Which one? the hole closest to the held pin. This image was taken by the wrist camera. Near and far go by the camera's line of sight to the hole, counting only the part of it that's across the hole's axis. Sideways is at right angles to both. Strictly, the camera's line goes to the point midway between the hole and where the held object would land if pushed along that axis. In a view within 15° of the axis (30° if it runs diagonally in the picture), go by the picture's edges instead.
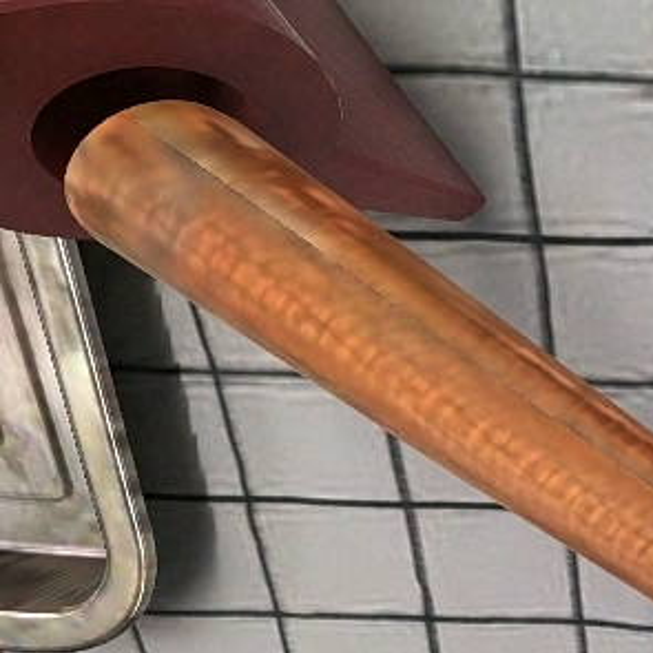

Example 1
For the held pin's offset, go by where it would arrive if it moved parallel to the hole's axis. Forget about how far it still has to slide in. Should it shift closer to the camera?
No

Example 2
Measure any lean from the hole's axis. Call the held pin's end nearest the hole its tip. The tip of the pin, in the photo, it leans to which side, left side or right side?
left

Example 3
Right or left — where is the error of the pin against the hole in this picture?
Left

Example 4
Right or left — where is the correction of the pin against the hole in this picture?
Right

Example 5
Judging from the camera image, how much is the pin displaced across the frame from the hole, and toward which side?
3 mm toward the left
